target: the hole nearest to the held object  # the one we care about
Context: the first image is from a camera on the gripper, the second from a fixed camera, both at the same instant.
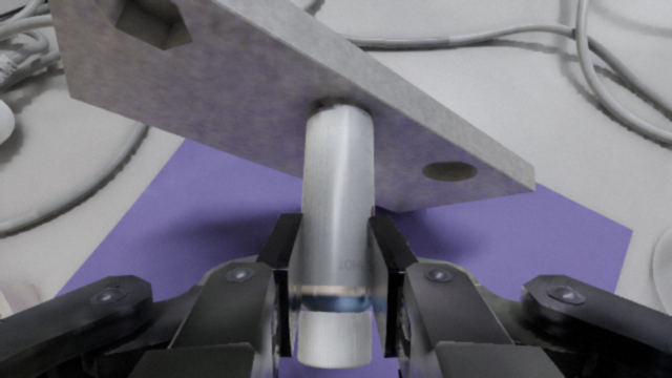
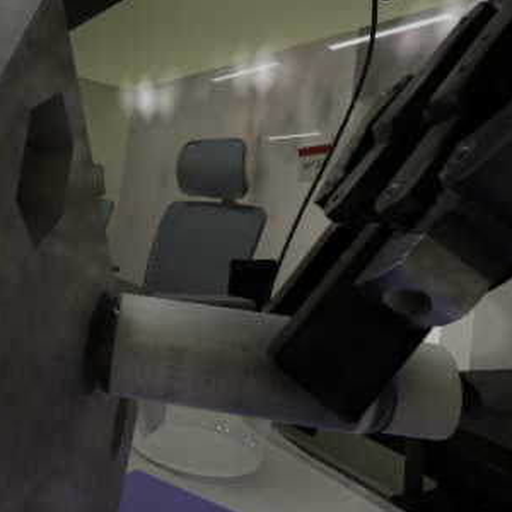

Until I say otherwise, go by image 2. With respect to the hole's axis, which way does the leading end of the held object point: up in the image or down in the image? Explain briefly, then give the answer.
Leading end at [105, 341]
50 mm back along its center line: [315, 372]
If it were straight, that would be at [320, 380]
The difference has a component of 6.7 px up in the image
At about 4.55 px/mm, that's 6.7 / 4.55 = 1.5 mm
Its rear end leans asin(1.5 / 50) = 2° that way, so its leading end points down in the image
Final answer: down

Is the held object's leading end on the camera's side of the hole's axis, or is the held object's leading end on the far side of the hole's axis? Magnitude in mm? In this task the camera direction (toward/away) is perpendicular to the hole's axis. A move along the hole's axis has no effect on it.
0.0 mm
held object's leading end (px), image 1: [340, 120]
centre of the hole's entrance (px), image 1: [340, 116]
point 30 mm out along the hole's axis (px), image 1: [328, 194]
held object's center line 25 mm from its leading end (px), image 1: [338, 185]
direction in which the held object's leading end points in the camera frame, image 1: [0.03, -0.95, 0.31]
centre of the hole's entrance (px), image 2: [97, 342]
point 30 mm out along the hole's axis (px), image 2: [222, 365]
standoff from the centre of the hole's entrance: 1.8 mm
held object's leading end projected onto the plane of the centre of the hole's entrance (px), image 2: [98, 339]
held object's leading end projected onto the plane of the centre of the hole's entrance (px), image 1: [340, 116]
